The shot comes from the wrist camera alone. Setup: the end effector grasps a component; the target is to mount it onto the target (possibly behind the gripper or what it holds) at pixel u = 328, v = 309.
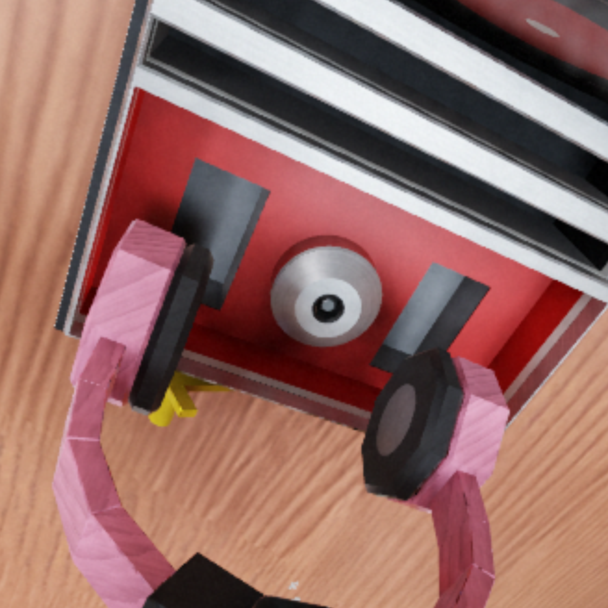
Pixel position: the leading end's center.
(296, 339)
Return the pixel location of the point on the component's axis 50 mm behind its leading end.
(291, 448)
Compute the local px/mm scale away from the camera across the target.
2.7
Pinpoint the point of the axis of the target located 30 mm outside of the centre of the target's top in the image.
(337, 358)
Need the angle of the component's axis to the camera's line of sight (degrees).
32°
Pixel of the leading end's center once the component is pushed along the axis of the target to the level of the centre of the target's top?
(294, 308)
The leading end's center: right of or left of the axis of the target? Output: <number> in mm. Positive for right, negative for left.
-11.1
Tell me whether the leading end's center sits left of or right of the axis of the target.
left
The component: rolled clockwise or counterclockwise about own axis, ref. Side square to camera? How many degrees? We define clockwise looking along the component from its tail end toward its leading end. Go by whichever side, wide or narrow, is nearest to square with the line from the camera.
clockwise, 22°
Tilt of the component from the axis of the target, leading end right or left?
right
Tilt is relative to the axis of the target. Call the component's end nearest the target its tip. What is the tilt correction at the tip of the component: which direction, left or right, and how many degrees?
Left, 4°
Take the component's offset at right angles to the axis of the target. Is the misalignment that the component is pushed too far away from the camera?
No
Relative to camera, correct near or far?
Far
